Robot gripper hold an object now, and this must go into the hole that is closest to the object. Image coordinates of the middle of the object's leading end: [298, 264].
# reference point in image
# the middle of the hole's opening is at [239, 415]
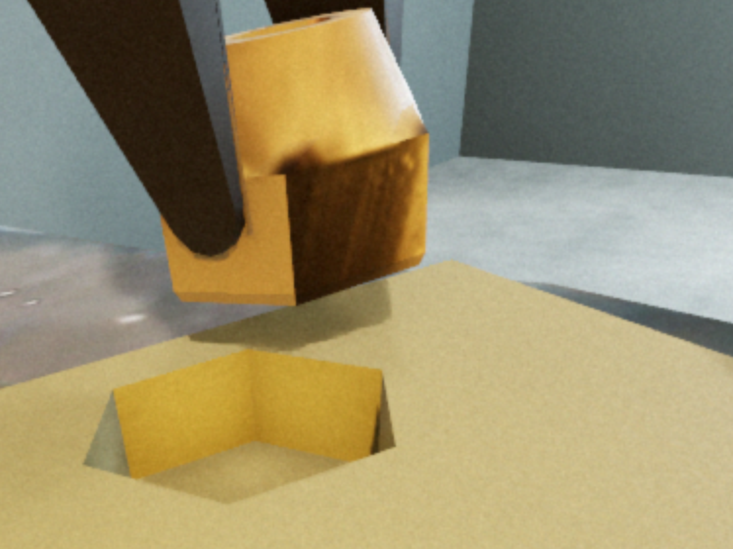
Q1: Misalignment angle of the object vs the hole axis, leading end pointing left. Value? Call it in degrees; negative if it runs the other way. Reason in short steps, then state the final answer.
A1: Leading end at [298, 264]
10 mm back along its center line: [288, 145]
If it were straight, that would be at [294, 145]
The difference has a component of 5.6 px left
At about 10.73 px/mm, that's 5.6 / 10.73 = 0.5 mm
Its top leans asin(0.5 / 10) = 3° that way, so its leading end points right
Final answer: -3

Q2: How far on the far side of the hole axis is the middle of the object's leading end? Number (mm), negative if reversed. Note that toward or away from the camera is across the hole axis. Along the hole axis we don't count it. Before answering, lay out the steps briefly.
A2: Leading end at [298, 264], hole at [239, 415]
Gap along the axis ≈ 8.6 mm
Pushed straight in, it lands at [300, 351]
Its miss has a component of 57.0 px away from the camera
Scale that way ≈ 3.91 px/mm
Offset = 57.0 / 3.91 = 14.6 mm
Final answer: 14.6

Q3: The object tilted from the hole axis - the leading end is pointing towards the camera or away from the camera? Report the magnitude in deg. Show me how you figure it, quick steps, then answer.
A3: Leading end at [298, 264]
10 mm back along its center line: [288, 145]
If it were straight, that would be at [294, 145]
The difference has a component of 0.6 px away from the camera
At about 2.15 px/mm, that's 0.6 / 2.15 = 0.3 mm
Its top leans asin(0.3 / 10) = 2° that way, so its leading end points towards the camera
Final answer: 2 deg towards
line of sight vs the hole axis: 66 deg
